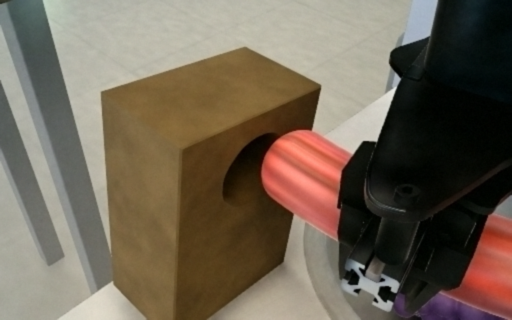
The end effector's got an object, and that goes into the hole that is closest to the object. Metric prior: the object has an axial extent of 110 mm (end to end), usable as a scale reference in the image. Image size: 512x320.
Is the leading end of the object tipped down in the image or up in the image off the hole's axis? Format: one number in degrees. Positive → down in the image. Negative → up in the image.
9

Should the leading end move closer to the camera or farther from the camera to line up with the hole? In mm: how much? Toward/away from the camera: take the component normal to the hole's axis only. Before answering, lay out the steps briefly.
Leading end at [267, 157], hole at [253, 170]
Gap along the axis ≈ 6.3 mm
Pushed straight in, it lands at [253, 148]
Its miss has a component of 11.8 px closer to the camera
Scale that way ≈ 1.46 px/mm
Offset = 11.8 / 1.46 = 8.1 mm
So: 8.1 mm farther

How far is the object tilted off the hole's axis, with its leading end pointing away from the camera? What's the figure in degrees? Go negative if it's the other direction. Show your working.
If it were straight, the object would be seen about 60° from end-on
It's seen about 70° from end-on
Its tail end leans 70 - 60 = 10° farther from the camera, so its leading end points closer to the camera
So: -10

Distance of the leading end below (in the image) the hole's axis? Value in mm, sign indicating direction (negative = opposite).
-6.2
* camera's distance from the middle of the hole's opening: 18.2 cm
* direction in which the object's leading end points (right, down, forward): [-0.86, -0.37, 0.36]
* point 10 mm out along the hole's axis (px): [274, 184]
